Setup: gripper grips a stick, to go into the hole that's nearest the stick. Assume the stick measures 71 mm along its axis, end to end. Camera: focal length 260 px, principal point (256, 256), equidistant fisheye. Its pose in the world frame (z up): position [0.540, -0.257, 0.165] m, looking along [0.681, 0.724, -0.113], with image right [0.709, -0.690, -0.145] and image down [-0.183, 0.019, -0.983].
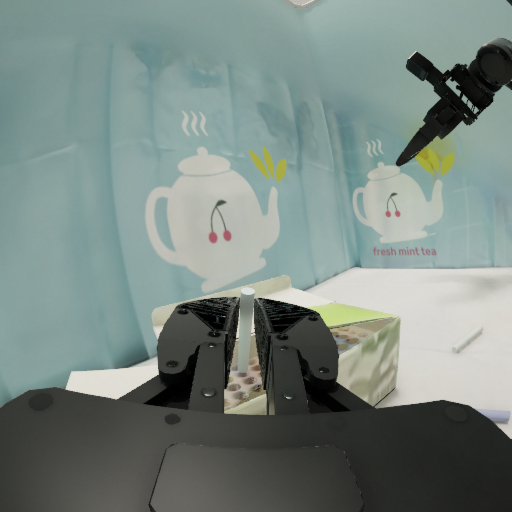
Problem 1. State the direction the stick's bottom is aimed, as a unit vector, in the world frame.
[0.05, 0.35, -0.93]

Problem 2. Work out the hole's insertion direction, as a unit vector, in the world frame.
[0.00, 0.00, -1.00]

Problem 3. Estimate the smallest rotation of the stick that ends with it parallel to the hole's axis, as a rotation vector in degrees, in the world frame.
[-21, 3, 0]

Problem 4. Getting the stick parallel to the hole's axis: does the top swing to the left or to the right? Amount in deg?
Left, 10°

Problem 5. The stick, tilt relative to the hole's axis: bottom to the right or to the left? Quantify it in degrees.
Left, 10°

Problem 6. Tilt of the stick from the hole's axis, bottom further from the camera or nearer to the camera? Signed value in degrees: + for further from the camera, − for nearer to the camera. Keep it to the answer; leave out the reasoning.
+19

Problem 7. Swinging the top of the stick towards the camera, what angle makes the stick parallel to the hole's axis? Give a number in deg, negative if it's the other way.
-19

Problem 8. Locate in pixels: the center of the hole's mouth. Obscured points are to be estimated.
(244, 374)

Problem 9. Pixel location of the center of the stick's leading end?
(242, 369)

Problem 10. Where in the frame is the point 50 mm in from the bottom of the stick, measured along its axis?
(246, 318)

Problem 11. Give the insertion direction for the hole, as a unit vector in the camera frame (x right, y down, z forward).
[0.15, 0.98, 0.11]

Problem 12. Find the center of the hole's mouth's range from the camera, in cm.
20.6 cm

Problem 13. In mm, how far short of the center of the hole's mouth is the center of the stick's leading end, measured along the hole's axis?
4.5 mm

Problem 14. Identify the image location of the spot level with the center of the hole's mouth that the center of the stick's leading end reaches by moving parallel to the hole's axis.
(243, 374)

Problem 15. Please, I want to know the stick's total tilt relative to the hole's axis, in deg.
21°
